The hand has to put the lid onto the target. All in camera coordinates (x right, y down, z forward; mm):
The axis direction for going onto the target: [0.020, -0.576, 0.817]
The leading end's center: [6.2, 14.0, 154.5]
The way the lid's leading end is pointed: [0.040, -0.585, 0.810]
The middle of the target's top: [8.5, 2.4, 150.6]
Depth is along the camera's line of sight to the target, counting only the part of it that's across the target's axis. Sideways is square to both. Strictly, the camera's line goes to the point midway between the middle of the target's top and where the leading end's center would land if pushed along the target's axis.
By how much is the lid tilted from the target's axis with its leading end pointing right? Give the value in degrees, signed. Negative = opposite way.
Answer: +1.2
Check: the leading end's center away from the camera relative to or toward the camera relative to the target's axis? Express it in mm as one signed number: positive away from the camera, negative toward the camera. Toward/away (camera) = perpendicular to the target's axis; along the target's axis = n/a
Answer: +11.5
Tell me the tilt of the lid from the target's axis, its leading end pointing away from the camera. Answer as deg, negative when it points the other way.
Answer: -0.6
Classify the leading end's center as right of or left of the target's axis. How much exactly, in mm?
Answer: Left, 2.9 mm
